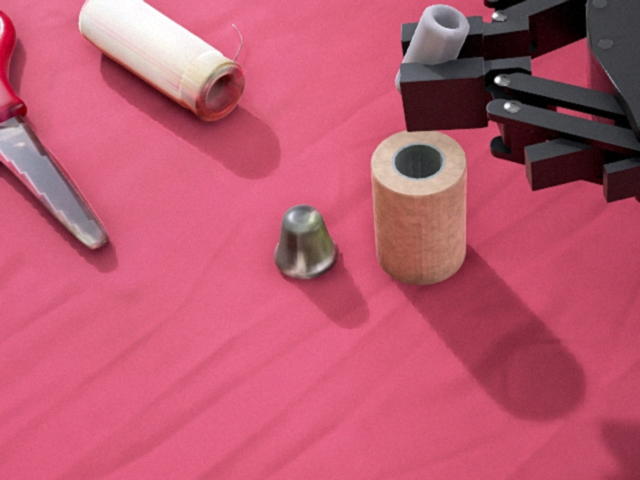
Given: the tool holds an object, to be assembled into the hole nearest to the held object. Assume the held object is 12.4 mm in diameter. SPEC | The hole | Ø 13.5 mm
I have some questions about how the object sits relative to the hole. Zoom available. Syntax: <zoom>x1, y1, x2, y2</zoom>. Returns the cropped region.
<zoom>300, 20, 550, 270</zoom>
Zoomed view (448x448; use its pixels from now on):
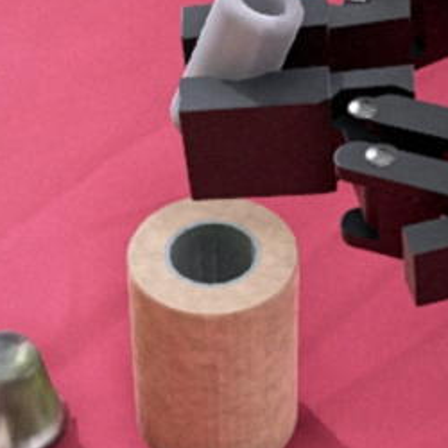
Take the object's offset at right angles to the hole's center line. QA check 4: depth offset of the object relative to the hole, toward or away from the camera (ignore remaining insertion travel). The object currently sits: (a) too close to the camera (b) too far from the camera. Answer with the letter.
b
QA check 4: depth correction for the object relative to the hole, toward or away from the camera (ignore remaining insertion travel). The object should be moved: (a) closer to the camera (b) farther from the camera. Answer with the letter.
a
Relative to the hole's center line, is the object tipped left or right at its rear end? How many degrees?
19 deg right
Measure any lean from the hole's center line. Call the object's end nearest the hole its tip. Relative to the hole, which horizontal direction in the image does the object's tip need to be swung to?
Right
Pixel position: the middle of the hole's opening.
(212, 253)
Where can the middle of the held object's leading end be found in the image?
(208, 124)
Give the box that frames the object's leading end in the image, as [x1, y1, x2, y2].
[168, 95, 247, 153]
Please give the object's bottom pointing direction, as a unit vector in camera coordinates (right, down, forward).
[-0.26, 0.63, 0.73]
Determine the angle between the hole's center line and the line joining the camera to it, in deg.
45
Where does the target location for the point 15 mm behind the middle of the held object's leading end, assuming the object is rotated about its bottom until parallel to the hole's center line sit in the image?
(206, 46)
